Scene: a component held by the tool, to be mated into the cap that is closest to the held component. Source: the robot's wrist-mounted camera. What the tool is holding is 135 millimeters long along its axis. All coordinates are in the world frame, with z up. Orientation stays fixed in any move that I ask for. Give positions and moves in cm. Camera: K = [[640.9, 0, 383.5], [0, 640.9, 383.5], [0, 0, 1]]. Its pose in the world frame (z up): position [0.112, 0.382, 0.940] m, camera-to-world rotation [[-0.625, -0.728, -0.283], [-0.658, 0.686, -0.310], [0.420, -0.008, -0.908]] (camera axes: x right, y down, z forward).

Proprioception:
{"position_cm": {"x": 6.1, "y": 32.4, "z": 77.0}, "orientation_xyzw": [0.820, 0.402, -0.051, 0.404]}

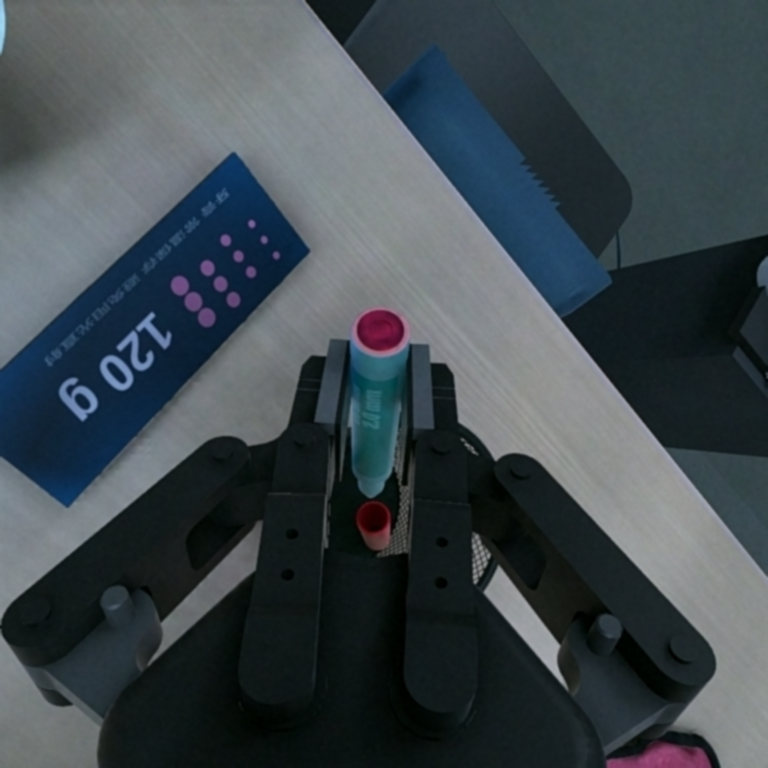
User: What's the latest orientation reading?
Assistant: [0.820, 0.402, -0.051, 0.404]
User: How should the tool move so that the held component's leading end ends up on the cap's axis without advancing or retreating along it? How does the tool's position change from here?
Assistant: {"x": -0.1, "y": 0.2, "z": 0.1}
